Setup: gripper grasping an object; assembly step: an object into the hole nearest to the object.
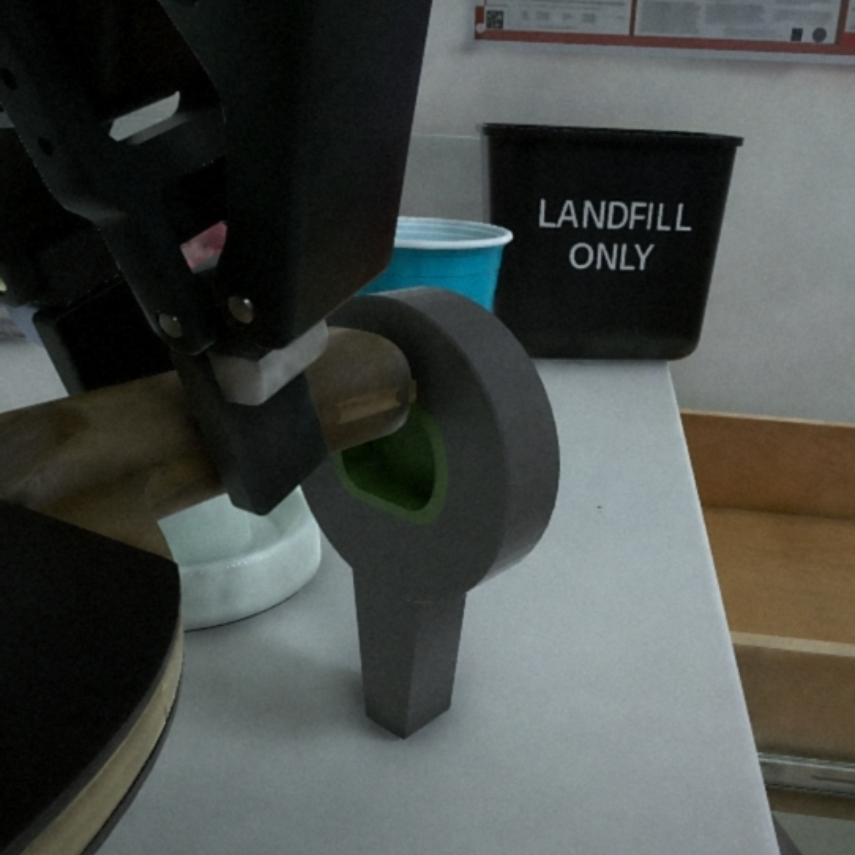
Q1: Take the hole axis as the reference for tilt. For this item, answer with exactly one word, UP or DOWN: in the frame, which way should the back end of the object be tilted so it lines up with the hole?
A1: UP
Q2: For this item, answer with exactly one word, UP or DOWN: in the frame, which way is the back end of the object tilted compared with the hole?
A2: DOWN
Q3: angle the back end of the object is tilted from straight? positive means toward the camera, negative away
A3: +10.0°
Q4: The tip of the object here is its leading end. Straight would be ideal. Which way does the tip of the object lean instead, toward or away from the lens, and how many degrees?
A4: Away from the lens, 10.0°
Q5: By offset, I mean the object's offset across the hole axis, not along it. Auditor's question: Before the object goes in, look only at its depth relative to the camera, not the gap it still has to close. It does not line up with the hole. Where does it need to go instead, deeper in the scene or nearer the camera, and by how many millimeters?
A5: Deeper in the scene, 6.4 mm
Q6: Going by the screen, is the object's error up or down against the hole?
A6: The error is up on the screen.
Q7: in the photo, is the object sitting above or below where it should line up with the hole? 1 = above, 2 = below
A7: 1
